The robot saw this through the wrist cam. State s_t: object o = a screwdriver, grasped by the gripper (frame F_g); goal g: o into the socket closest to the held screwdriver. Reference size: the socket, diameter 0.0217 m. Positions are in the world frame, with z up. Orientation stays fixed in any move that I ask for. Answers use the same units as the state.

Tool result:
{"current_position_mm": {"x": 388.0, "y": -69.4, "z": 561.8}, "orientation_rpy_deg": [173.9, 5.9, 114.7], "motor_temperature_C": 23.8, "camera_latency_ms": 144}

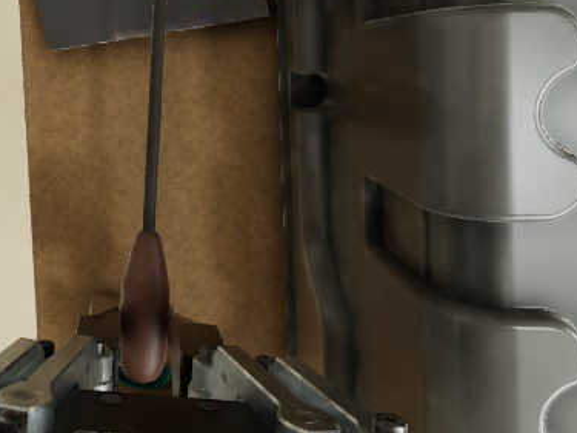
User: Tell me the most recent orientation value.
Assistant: [173.9, 5.9, 114.7]

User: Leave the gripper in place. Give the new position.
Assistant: {"x": 388.0, "y": -69.4, "z": 561.8}
